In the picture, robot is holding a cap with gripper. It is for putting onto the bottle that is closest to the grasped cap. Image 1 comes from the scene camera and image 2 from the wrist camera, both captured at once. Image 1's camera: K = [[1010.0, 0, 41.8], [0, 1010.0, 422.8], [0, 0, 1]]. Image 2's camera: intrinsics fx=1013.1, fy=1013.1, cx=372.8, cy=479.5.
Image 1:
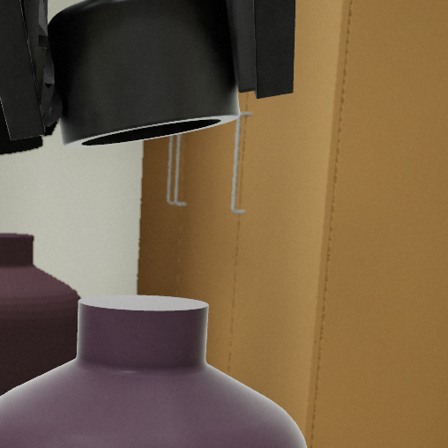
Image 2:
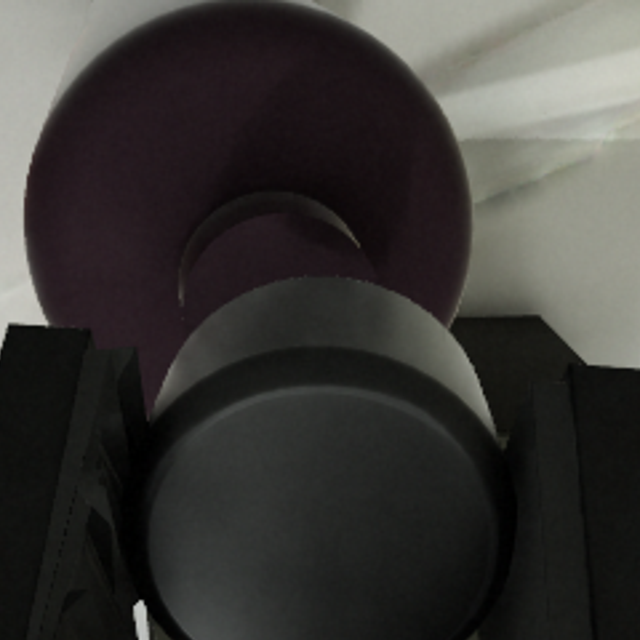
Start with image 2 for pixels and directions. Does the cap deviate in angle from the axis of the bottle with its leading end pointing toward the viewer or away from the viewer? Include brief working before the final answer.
Leading end at (323, 435)
20 mm back along its center line: (320, 530)
If it were straight, that would be at (360, 538)
The difference has a component of 19.5 px toward the viewer
At about 9.56 px/mm, that's 19.5 / 9.56 = 2.0 mm
Its rear end leans asin(2.0 / 20) = 6° that way, so its leading end points away from the viewer
So: away

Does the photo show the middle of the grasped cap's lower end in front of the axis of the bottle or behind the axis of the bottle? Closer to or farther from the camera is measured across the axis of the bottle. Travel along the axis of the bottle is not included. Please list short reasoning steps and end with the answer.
Image 2: leading end at (323, 435), bottle at (283, 312)
Image 1: leading end at (150, 132), bottle at (143, 302)
Let g be the gap along the axis, d the offset away from image 2's camera, and s the offset to the right in image 2
s ≈ -0.6 mm
In image 2 it looks 13.2 mm out along the axis: 0.36 g + 0.93 d + 0.01 s = 13.2
In image 1 it looks 32.2 mm out along the axis: 0.99 g - 0.11 d + 0.05 s = 32.2
Solving: g = 32.7 mm, d = 1.5 mm
So: behind
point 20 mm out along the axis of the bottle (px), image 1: (147, 200)
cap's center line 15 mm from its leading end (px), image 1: (139, 51)
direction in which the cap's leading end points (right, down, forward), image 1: [0.15, 0.97, 0.18]
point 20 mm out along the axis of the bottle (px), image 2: (306, 373)
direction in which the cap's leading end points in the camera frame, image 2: [-0.03, -0.45, 0.89]
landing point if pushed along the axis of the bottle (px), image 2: (282, 324)
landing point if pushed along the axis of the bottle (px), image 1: (143, 303)

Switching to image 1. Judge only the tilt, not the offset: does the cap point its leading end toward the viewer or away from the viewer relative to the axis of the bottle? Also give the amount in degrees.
2 deg toward

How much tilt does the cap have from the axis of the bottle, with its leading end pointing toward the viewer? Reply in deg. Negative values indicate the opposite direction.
2
